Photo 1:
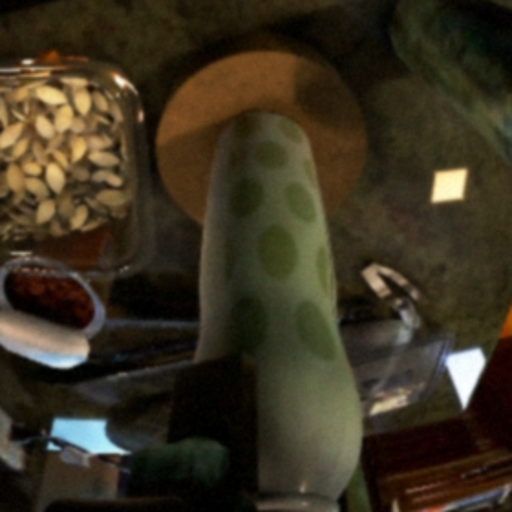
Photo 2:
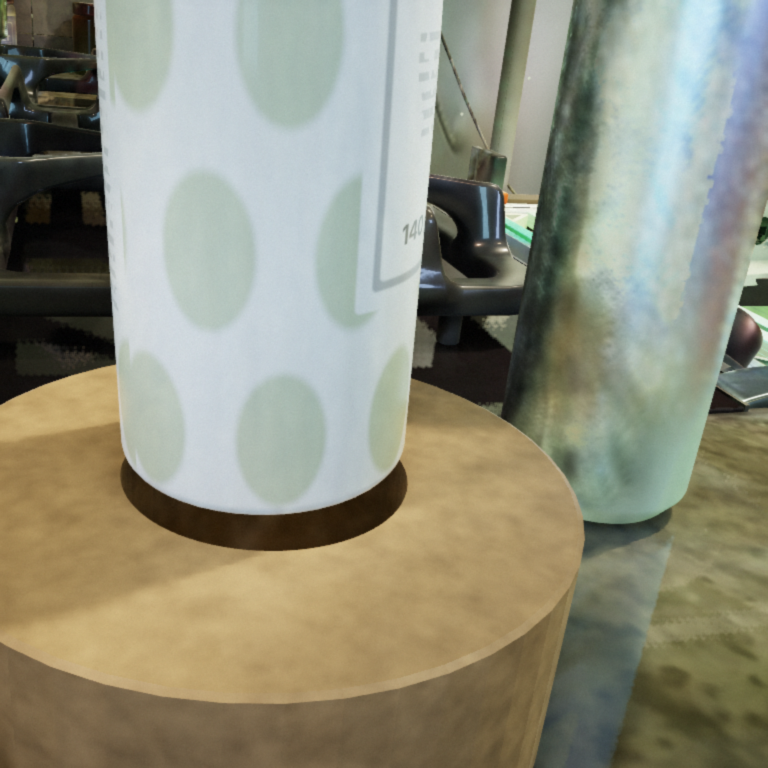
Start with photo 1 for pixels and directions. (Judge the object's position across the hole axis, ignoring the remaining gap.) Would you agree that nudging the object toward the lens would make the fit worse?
Yes
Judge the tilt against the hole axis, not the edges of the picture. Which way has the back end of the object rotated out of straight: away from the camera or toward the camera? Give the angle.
Away from the camera, 2°
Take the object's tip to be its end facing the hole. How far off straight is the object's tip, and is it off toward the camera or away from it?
2°, toward the camera
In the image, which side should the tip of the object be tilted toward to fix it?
Left
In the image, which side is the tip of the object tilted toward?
Right
